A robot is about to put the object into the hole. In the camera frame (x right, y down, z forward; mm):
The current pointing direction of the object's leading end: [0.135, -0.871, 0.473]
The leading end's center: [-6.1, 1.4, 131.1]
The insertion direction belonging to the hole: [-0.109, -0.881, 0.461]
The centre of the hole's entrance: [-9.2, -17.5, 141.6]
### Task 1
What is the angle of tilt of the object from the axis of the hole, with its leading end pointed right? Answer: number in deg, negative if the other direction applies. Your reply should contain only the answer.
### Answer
14
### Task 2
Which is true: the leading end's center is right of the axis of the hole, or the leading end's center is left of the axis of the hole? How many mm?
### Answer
0.8 mm right
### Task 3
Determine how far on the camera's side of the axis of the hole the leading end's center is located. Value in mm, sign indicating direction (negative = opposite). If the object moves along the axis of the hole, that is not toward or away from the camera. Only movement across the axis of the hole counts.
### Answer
0.5
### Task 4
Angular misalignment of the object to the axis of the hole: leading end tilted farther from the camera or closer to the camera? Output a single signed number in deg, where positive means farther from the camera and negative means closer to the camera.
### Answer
1
